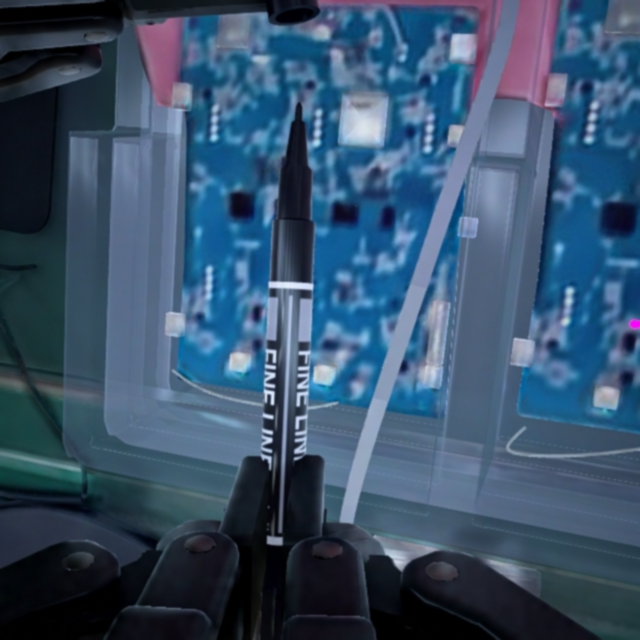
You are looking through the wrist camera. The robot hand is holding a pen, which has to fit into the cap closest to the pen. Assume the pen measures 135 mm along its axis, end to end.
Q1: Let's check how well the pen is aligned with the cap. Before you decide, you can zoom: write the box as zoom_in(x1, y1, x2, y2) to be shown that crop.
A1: zoom_in(100, 0, 410, 310)
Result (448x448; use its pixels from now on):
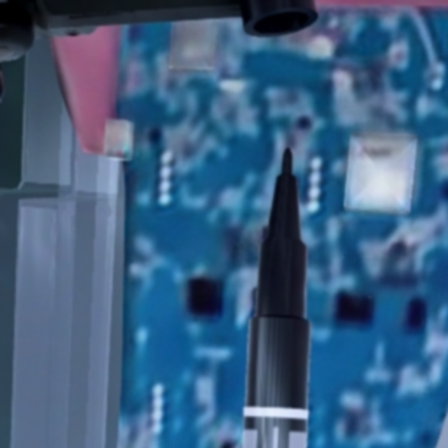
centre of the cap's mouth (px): (280, 22)
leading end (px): (287, 148)
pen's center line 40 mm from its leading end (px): (275, 409)
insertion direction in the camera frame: [-0.16, -0.98, -0.08]
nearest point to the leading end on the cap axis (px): (298, 132)
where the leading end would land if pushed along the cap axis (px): (271, 44)

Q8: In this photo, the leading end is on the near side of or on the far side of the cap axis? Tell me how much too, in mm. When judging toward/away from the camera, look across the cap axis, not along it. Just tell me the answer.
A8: far side, 8.7 mm

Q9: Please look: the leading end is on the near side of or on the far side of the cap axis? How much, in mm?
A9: far side, 8.7 mm

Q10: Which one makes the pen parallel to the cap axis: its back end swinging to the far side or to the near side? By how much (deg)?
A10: far side, 4 degrees

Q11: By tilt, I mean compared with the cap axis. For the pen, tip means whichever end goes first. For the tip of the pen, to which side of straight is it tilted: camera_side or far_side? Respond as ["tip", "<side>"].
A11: ["tip", "far_side"]

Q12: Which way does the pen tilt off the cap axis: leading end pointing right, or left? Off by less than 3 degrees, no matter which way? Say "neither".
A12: right

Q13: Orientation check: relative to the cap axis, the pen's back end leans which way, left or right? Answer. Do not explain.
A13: left

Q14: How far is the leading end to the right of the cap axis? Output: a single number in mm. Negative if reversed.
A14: -1.9
